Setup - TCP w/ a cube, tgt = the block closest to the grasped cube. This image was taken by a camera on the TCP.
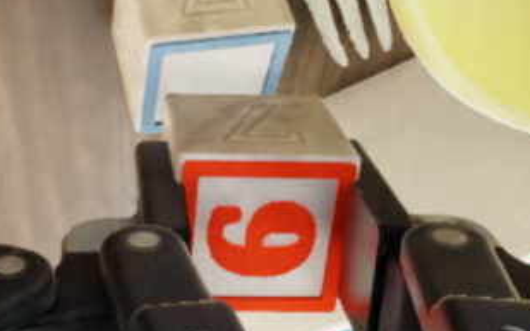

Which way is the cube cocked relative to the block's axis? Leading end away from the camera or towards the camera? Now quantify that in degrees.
away, 33.6°
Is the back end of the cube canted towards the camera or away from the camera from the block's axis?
towards
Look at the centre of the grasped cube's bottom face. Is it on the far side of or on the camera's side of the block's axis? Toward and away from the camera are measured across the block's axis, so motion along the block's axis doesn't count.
far side
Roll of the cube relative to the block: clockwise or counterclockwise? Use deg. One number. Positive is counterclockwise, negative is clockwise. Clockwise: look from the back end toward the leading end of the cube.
-2.0
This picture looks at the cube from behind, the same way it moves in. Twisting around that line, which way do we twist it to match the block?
Counterclockwise.
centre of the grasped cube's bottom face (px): (236, 164)
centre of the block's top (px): (213, 86)
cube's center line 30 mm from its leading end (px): (262, 239)
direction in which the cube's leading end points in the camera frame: [-0.03, -0.40, 0.92]
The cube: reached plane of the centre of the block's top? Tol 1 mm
no
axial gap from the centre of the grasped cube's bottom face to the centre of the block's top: 16.1 mm
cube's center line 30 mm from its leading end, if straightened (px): (279, 302)
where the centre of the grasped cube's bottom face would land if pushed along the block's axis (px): (215, 100)
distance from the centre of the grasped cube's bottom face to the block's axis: 5.1 mm
